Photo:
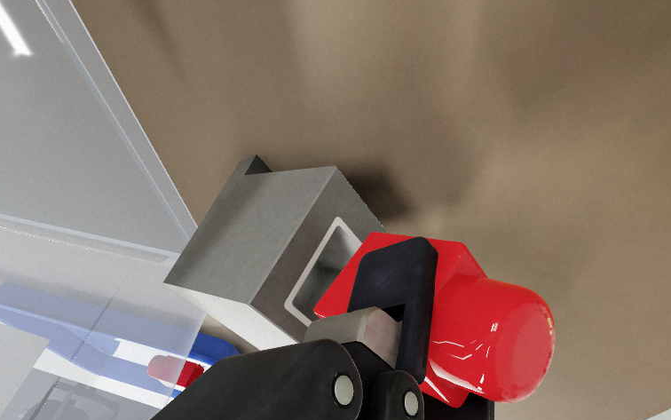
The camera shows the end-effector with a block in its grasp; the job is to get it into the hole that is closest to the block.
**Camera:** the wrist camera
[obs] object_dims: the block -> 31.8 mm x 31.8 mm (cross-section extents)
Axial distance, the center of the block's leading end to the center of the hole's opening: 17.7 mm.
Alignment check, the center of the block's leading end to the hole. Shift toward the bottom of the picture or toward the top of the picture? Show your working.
Leading end at (371, 299), hole at (342, 288)
Gap along the axis ≈ 17.7 mm
Pushed straight in, it lands at (334, 292)
Its miss has a component of 5.2 px toward the bottom of the picture
Scale that way ≈ 2.85 px/mm
Offset = 5.2 / 2.85 = 1.8 mm
So: Up
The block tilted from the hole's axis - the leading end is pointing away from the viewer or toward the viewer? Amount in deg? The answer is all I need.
Away, 10°
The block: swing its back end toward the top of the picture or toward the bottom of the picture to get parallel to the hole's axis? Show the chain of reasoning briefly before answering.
Leading end at (371, 299)
50 mm back along its center line: (504, 342)
If it were straight, that would be at (524, 326)
The difference has a component of 17.9 px toward the bottom of the picture
At about 4.25 px/mm, that's 17.9 / 4.25 = 4.2 mm
Its back end leans asin(4.2 / 50) = 5° that way, so its leading end points toward the top of the picture
So: Up
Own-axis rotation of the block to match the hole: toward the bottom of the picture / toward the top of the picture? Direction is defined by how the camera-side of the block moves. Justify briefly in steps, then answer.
Across its leading end, its midline runs from (343, 339) to (398, 261)
Matched to the hole, that would run from (344, 341) to (397, 259)
So it's rolled about 3° toward the top of the picture
So: Down
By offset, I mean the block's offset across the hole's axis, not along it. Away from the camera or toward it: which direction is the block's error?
Toward the camera.
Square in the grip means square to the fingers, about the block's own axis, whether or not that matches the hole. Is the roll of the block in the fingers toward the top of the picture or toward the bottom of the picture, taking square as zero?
Up
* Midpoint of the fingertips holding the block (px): (430, 288)
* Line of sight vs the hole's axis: 45°
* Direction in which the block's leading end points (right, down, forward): [-0.60, -0.09, 0.80]
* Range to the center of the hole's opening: 15.7 cm
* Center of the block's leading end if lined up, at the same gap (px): (380, 294)
